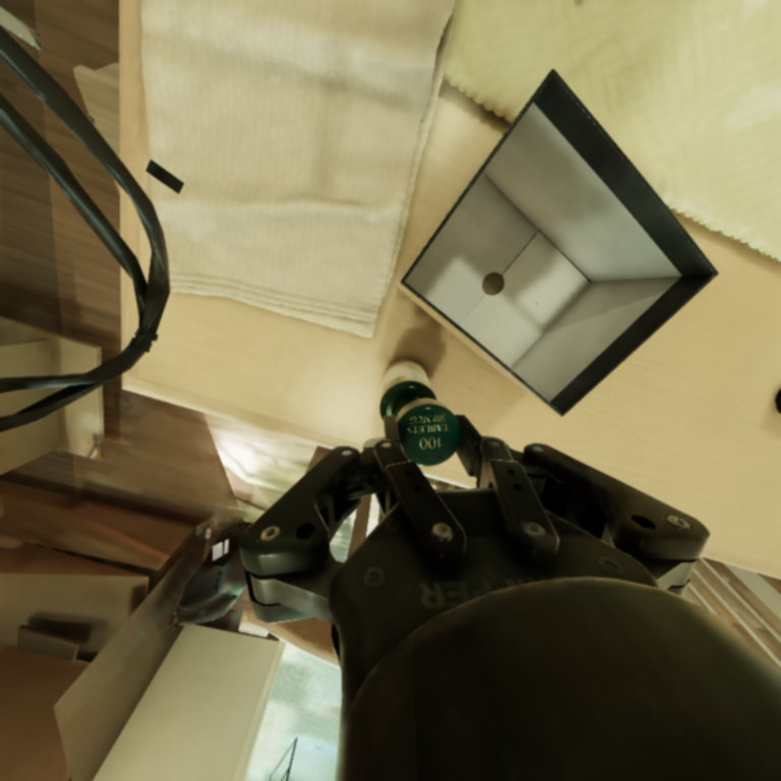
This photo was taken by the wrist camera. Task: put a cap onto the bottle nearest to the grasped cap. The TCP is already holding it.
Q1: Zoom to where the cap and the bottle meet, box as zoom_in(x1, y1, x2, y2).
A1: zoom_in(350, 340, 490, 480)
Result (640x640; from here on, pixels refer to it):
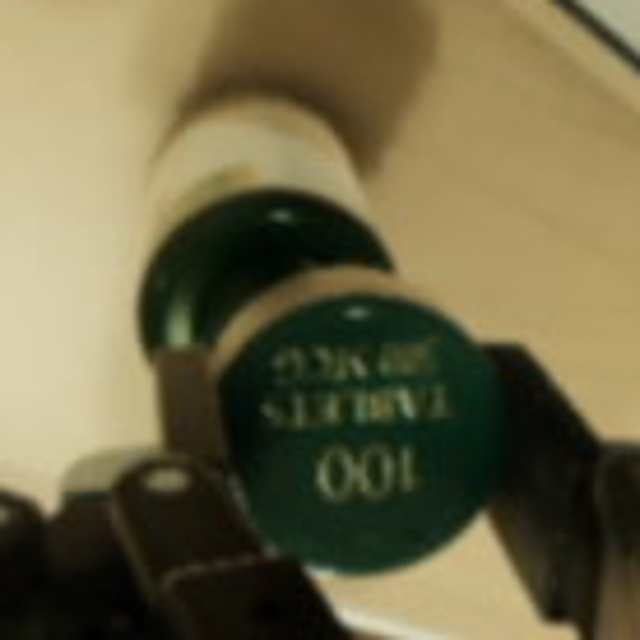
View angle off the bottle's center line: 27°

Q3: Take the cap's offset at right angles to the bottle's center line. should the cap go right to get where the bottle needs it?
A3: no
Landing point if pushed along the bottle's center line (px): (317, 307)
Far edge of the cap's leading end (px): (366, 524)
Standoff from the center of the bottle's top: 32.2 mm
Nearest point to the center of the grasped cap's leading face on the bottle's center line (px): (296, 479)
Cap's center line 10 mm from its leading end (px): (352, 429)
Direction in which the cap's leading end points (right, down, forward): [-0.02, -0.25, 0.97]
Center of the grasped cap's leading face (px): (341, 400)
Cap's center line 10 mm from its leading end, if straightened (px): (350, 436)

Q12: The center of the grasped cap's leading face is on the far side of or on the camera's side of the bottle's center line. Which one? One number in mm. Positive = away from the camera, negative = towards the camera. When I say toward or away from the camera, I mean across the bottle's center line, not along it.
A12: -11.3

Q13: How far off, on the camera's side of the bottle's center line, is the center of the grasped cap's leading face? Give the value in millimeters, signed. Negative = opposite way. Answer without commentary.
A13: 11.3
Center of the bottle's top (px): (279, 377)
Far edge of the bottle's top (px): (296, 455)
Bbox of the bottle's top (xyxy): [189, 293, 370, 455]
